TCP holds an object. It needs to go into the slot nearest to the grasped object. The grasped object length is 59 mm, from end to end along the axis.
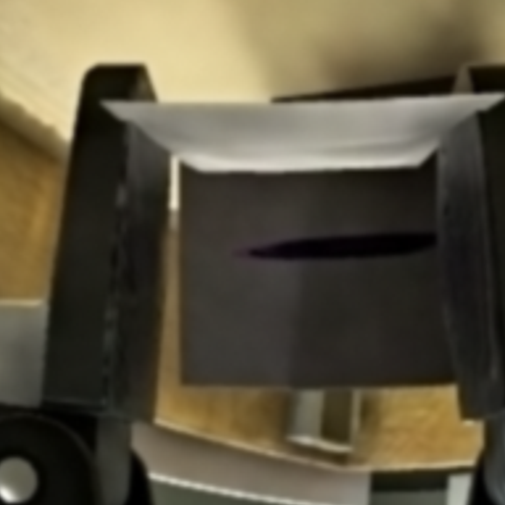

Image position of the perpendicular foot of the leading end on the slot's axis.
[332, 242]
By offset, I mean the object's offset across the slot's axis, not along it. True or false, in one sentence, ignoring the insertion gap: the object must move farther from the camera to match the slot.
False, it must not move farther from the camera.
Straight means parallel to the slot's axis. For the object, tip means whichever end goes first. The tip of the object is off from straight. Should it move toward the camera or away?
toward
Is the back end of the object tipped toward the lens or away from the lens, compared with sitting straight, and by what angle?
Toward the lens, 16°
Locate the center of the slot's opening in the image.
[347, 246]
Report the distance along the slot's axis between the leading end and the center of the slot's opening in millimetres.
Unclear when looking along the axis: probably 0 to 12 mm. A look from the side would help.
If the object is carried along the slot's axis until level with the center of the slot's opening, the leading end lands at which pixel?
[326, 178]
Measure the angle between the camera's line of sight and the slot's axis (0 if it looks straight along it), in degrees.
15
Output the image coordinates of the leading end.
[311, 169]
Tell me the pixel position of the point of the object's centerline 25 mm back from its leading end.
[306, 150]
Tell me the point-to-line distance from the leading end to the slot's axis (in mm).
13.7
